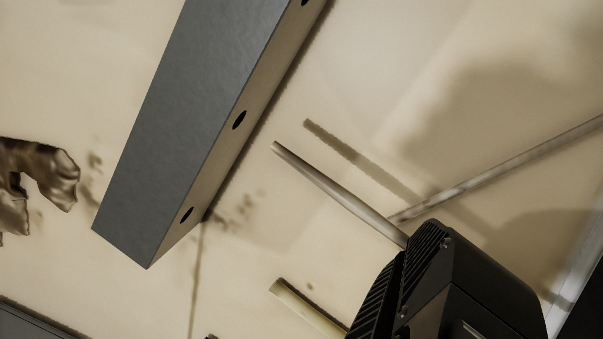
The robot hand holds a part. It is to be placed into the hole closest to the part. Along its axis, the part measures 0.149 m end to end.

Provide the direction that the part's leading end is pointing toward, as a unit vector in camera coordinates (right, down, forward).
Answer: [-0.81, -0.59, 0.06]
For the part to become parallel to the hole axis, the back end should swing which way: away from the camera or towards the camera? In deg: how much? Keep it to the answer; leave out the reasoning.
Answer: 0°
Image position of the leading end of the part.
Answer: x=272, y=144
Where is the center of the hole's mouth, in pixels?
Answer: x=239, y=120
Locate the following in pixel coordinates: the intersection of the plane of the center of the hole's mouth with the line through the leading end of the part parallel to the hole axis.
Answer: x=239, y=121
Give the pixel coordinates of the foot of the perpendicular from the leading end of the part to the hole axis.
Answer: x=272, y=143
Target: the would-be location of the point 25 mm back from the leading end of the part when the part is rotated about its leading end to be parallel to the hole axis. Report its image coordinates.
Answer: x=326, y=183
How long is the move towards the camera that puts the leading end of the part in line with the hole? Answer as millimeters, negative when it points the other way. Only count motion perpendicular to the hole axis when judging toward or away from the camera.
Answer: 2.2
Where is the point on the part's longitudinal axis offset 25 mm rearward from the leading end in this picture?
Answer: x=326, y=184
